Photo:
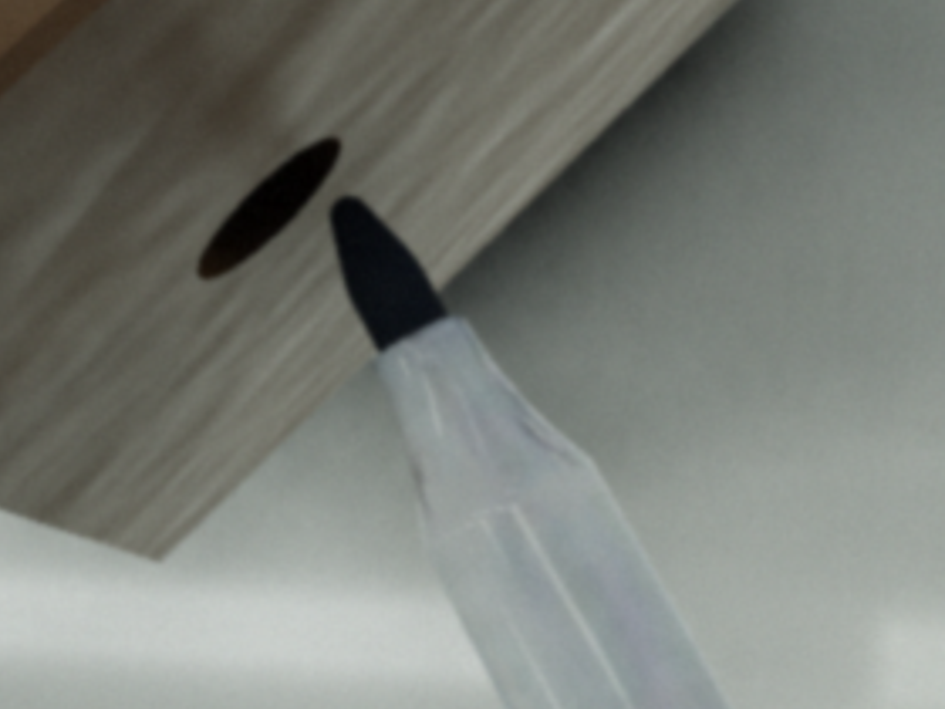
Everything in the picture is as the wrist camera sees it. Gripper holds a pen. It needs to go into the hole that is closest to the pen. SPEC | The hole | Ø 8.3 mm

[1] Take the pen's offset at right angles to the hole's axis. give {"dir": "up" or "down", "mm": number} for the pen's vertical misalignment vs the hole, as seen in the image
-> {"dir": "up", "mm": 2.4}
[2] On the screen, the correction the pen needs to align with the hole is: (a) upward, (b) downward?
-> (b) downward
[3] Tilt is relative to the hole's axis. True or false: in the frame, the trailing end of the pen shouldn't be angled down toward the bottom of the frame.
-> True
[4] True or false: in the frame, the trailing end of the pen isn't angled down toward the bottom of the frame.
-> False
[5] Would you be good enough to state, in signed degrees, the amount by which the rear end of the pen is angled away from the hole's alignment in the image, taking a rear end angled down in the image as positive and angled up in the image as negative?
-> +17°
